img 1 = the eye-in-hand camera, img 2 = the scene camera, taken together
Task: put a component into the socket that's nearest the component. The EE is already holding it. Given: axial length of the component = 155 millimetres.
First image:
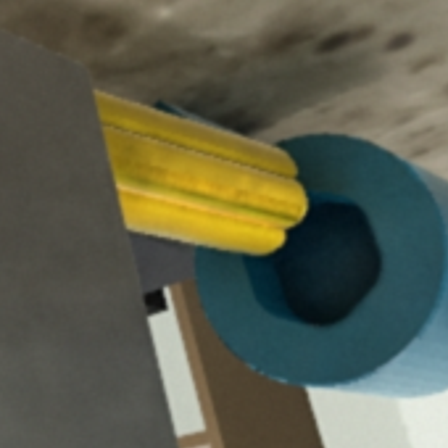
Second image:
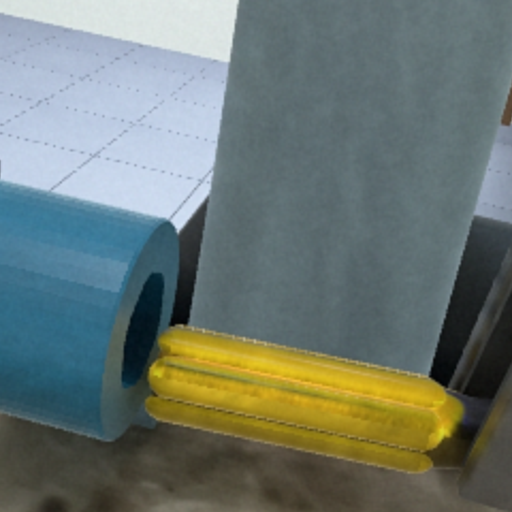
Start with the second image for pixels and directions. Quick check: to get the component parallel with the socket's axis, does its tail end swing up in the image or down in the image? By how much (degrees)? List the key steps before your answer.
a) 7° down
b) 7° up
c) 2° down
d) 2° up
Leading end at (154, 368)
50 mm back along its center line: (437, 428)
If it were straight, that would be at (441, 442)
The difference has a component of 12.3 px up in the image
At about 5.98 px/mm, that's 12.3 / 5.98 = 2.1 mm
Its tail end leans asin(2.1 / 50) = 2° that way, so its leading end points down in the image
Answer: c
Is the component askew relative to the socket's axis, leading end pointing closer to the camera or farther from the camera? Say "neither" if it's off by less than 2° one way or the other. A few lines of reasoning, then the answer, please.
If it were straight, the component would be seen about 78° from end-on
It's seen about 84° from end-on
Its tail end leans 84 - 78 = 6° farther from the camera, so its leading end points closer to the camera
Answer: closer
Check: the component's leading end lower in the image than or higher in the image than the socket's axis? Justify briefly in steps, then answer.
Leading end at (154, 368), socket at (143, 329)
Gap along the axis ≈ 1.5 mm
Pushed straight in, it lands at (146, 366)
Its miss has a component of 34.6 px down in the image
Scale that way ≈ 6.0 px/mm
Offset = 34.6 / 6.0 = 5.8 mm
Answer: lower
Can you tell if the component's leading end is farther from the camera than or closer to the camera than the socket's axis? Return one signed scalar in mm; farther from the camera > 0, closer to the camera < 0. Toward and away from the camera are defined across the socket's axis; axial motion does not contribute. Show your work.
The second image: leading end at (154, 368), socket at (143, 329)
The first image: leading end at (261, 202), socket at (308, 256)
Let g be the gap along the axis, d the offset away from the second image's camera, and s the offset downward in the second image
s ≈ 5.8 mm
In the second image it looks 3.5 mm out along the axis: 0.97 g + 0.24 d - 0.01 s = 3.5
In the first image it looks 8.4 mm out along the axis: 0.43 g + 0.9 d = 8.4
Solving: g = 1.5 mm, d = 8.6 mm
Answer: 8.6
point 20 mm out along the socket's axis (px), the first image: (240, 236)
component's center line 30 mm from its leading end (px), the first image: (130, 167)
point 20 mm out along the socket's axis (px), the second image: (261, 359)
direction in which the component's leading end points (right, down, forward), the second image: [-0.98, -0.21, 0.00]
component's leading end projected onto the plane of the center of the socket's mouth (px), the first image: (266, 204)
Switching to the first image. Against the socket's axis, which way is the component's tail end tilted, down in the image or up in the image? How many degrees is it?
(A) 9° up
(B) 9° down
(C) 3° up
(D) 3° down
D
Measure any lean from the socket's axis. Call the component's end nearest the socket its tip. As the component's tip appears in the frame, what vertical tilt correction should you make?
Tip tilted down
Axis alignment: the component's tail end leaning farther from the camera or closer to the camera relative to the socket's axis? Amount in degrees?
farther, 6°
